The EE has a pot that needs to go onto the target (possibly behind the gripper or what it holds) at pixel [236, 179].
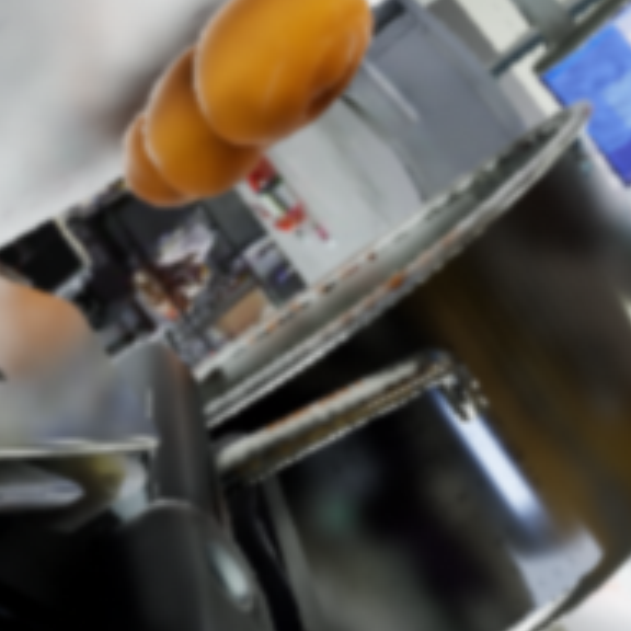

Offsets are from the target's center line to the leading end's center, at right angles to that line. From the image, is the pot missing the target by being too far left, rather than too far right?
Yes

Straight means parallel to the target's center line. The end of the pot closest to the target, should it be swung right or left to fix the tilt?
It should be swung left.

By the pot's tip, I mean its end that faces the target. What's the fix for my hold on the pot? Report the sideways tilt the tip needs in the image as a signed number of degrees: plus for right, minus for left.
-1.8°

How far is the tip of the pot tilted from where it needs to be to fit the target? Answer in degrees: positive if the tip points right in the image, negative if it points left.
+1.8°

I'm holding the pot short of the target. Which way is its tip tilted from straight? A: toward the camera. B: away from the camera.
B

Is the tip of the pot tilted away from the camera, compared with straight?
Yes

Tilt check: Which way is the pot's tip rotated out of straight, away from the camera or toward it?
The tip is rotated 3.8° away from the camera.
